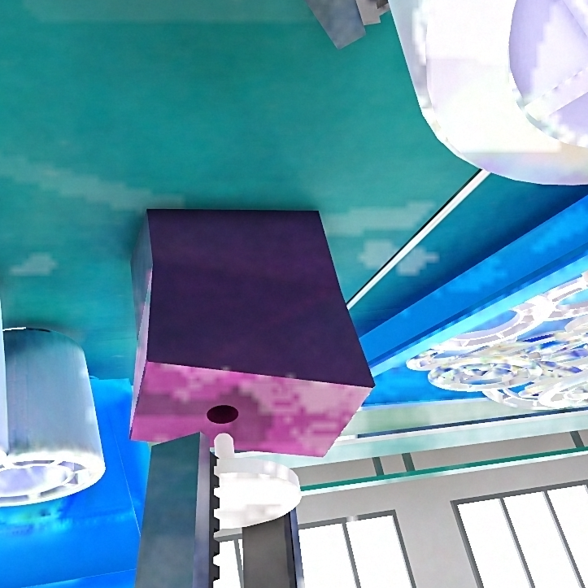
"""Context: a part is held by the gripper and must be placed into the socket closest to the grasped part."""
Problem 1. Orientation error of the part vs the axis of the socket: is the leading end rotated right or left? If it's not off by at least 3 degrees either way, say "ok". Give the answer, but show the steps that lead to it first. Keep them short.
Leading end at (223, 436)
10 mm back along its center line: (226, 476)
If it were straight, that would be at (226, 474)
The difference has a component of 0.4 px right
At about 4.33 px/mm, that's 0.4 / 4.33 = 0.1 mm
Its rear end leans asin(0.1 / 10) = 1° that way, so its leading end points left
=> ok

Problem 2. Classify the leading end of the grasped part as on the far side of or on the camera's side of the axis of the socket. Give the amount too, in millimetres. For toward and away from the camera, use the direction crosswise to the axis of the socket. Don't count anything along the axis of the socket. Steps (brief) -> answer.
Leading end at (223, 436), socket at (222, 414)
Gap along the axis ≈ 0.9 mm
Pushed straight in, it lands at (222, 432)
Its miss has a component of 18.3 px away from the camera
Scale that way ≈ 2.35 px/mm
Offset = 18.3 / 2.35 = 7.8 mm
=> far side, 7.8 mm

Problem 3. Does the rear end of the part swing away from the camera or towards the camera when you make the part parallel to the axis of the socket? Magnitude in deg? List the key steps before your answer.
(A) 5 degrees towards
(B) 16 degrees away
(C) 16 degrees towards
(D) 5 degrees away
If it were straight, the part would be seen about 58° from end-on
It's seen about 63° from end-on
Its rear end leans 63 - 58 = 5° away from the camera, so its leading end points towards the camera
=> A

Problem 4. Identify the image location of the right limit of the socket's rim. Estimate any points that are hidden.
(238, 413)

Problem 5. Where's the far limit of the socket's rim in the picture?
(223, 423)

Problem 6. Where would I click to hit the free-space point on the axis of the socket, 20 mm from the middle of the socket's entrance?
(228, 496)

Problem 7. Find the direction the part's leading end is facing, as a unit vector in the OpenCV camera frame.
[-0.04, -0.73, 0.68]

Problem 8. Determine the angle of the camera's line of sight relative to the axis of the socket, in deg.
56 degrees
